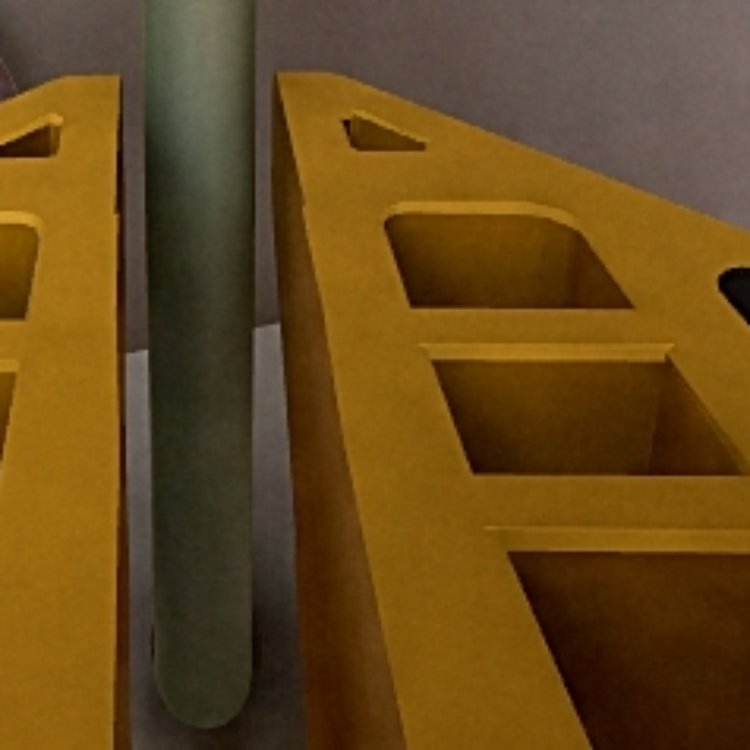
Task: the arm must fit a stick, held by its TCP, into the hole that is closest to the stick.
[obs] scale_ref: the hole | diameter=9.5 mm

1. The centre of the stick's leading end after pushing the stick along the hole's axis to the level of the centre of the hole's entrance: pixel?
[203, 695]
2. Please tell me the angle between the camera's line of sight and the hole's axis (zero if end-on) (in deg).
28°
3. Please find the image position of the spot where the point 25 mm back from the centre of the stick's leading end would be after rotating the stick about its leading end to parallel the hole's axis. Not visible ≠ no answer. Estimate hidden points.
[199, 463]
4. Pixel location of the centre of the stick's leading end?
[202, 670]
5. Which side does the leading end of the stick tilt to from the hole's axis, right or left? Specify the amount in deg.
left, 1°
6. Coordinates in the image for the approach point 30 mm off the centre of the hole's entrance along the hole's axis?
[201, 398]
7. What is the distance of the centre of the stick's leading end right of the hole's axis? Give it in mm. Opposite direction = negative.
0
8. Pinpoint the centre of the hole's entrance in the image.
[206, 642]
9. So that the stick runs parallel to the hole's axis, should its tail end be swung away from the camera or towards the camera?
towards
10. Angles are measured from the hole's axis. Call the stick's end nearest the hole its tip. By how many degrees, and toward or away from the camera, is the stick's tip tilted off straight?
5 degrees, toward the camera.
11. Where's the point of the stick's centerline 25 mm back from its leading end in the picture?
[201, 434]
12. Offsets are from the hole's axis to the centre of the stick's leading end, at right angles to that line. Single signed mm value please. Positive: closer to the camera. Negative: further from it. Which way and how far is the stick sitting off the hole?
4
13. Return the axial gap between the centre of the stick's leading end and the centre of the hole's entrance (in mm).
3 mm
